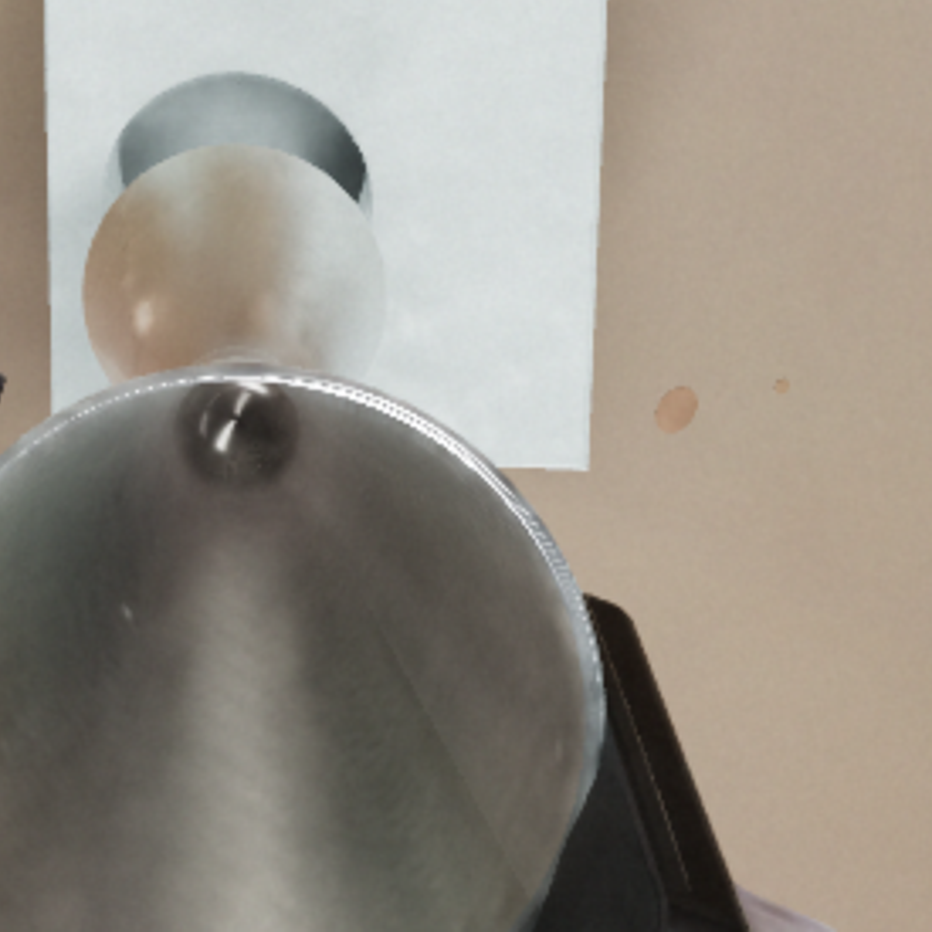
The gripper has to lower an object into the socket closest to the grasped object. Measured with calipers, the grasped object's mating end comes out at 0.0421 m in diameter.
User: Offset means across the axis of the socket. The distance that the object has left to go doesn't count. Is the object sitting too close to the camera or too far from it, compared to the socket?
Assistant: Too far

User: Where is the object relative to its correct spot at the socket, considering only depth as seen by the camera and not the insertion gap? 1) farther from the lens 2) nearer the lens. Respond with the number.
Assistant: 1

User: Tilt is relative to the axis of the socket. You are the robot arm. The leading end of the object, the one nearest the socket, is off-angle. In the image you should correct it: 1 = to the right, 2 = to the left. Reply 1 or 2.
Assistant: 1

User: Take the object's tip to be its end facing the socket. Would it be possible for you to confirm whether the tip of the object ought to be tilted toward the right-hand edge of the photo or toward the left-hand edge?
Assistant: It ought to be tilted toward the right-hand edge.

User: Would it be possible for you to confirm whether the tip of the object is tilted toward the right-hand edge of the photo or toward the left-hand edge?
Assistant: It is tilted toward the left-hand edge.

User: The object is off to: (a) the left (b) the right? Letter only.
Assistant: b

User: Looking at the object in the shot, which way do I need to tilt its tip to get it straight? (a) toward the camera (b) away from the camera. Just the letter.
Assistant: a

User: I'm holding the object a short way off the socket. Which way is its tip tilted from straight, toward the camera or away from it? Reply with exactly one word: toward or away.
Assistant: away

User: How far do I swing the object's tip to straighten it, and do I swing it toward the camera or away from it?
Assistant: 8°, toward the camera
